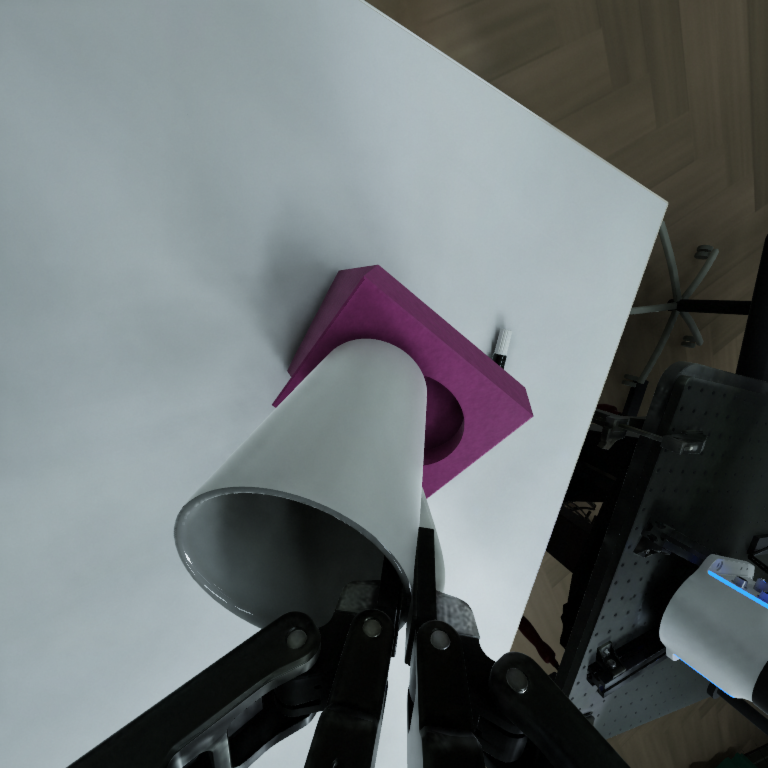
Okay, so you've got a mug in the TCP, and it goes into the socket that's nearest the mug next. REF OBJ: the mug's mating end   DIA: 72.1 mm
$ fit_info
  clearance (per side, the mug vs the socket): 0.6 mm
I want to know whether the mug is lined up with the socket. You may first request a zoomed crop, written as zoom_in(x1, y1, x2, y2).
zoom_in(130, 230, 590, 690)
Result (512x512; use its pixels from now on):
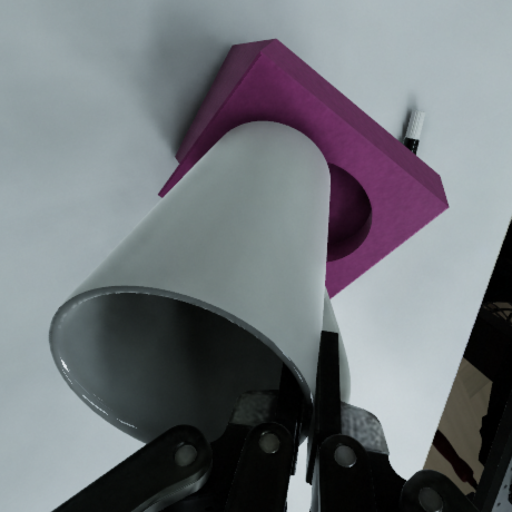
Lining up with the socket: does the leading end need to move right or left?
Right
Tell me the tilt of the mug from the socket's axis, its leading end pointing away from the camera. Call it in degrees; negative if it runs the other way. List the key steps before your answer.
If it were straight, the mug would be seen about 31° from end-on
It's seen about 33° from end-on
Its tail end leans 33 - 31 = 2° farther from the camera, so its leading end points closer to the camera
Answer: -2
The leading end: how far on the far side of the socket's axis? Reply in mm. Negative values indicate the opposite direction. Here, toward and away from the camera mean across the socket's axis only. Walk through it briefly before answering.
Leading end at (269, 177), socket at (309, 214)
Gap along the axis ≈ 4.5 mm
Pushed straight in, it lands at (271, 173)
Its miss has a component of 24.1 px closer to the camera
Scale that way ≈ 1.44 px/mm
Offset = 24.1 / 1.44 = 16.7 mm
Answer: -16.7
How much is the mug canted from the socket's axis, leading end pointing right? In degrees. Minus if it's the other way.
-1
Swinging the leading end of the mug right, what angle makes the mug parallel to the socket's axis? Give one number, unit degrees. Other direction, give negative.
+1
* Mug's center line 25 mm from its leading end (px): (258, 201)
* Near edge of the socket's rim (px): (330, 162)
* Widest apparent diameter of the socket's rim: 123 px
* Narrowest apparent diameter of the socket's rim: 102 px
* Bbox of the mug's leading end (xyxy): [210, 120, 330, 227]
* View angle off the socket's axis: 34°
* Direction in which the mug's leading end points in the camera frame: [0.20, -0.49, 0.85]
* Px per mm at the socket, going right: 1.7
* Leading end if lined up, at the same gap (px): (308, 218)
